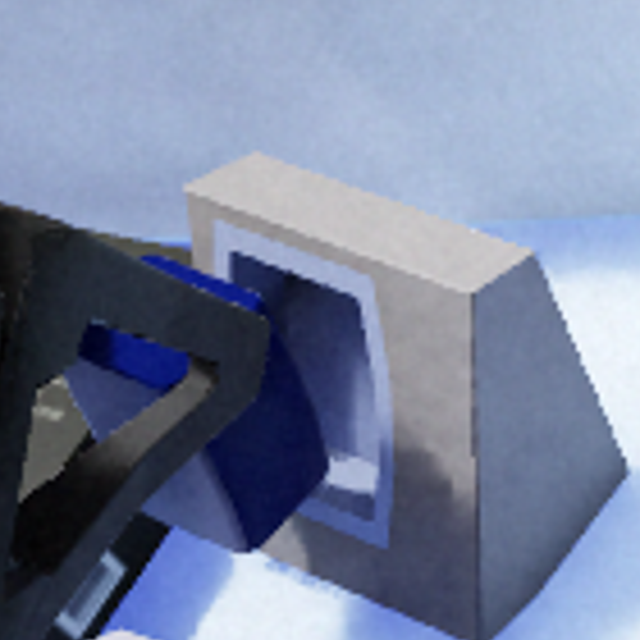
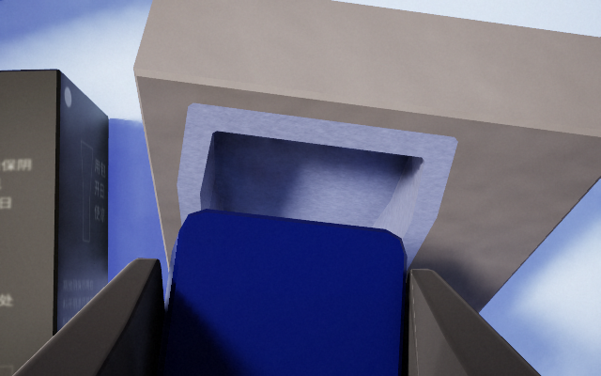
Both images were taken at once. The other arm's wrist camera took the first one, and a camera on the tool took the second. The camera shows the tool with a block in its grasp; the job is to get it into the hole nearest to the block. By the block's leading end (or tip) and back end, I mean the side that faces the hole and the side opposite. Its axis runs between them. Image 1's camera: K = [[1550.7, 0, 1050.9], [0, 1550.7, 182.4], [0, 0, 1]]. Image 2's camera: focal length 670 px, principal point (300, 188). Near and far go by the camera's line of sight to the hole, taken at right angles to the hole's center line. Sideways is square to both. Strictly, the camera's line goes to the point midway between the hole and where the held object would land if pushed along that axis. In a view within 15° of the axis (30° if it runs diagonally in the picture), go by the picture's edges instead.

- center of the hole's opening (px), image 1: (303, 390)
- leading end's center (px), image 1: (246, 362)
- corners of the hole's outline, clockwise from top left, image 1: (219, 245), (369, 301), (382, 527), (244, 469)
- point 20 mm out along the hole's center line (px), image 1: (220, 444)
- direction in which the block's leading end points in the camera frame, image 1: [0.36, -0.62, 0.70]
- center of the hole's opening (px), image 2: (301, 232)
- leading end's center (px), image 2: (280, 251)
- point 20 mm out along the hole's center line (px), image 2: (290, 343)
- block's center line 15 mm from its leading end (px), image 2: (270, 351)
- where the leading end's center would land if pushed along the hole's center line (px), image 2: (286, 198)
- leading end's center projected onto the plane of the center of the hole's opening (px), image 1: (285, 338)
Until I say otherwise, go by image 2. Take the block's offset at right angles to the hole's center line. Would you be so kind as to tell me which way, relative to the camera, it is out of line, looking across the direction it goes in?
Toward the camera
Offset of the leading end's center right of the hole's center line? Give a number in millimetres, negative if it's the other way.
-3.0
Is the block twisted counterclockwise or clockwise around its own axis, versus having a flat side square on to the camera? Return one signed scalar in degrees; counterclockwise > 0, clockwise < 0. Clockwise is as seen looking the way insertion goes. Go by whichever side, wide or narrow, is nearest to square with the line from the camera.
-4
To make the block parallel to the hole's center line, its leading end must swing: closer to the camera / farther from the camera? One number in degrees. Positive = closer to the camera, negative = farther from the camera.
-16
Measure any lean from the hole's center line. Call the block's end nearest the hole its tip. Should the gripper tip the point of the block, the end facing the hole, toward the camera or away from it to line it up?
Away from it
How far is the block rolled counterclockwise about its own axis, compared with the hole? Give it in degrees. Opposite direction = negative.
-2
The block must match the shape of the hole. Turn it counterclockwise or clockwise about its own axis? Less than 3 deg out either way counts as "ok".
ok
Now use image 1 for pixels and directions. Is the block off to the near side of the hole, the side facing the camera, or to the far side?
near
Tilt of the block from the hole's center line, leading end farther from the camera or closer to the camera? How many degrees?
closer, 11 deg
